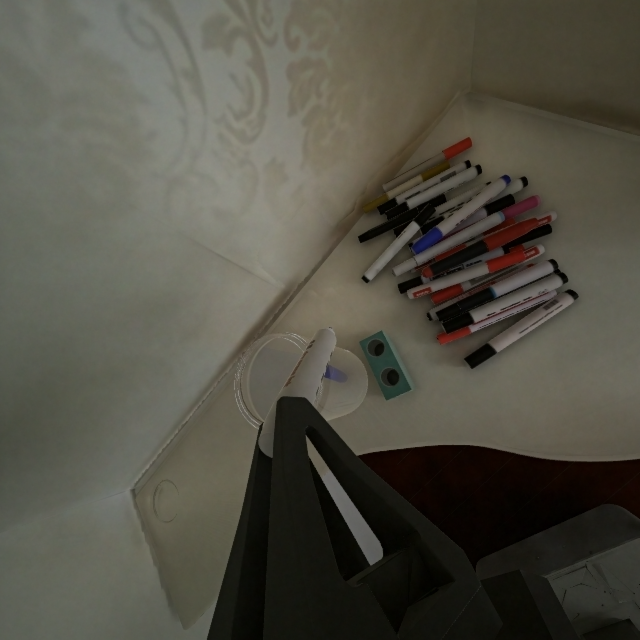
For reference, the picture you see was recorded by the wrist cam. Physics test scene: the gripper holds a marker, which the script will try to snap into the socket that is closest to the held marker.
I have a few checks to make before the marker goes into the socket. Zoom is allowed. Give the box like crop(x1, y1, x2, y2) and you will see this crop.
crop(280, 260, 400, 380)
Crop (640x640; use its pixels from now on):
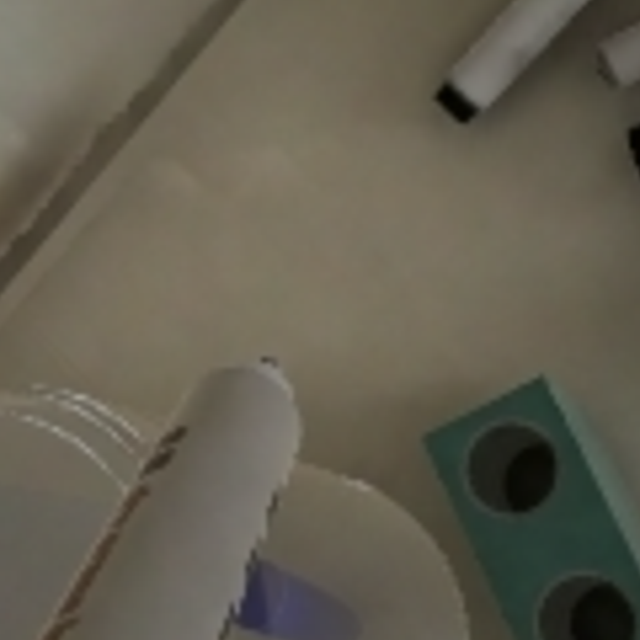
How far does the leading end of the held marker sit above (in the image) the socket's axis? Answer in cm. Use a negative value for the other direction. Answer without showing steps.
0.0
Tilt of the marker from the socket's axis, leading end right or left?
left
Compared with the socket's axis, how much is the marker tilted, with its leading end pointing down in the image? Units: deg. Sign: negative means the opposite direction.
-32
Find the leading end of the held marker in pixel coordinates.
[269, 363]
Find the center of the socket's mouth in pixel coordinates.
[511, 468]
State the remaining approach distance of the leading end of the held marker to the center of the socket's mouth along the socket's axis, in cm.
Can't tell exactly from nearly end-on: roughly 11.7 to 15.4 cm. A side view would help.
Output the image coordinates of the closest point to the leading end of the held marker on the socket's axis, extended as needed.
[293, 361]
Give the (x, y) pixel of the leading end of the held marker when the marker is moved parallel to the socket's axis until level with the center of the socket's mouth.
[494, 469]
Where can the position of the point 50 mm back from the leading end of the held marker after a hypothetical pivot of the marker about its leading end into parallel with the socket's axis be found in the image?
[112, 290]
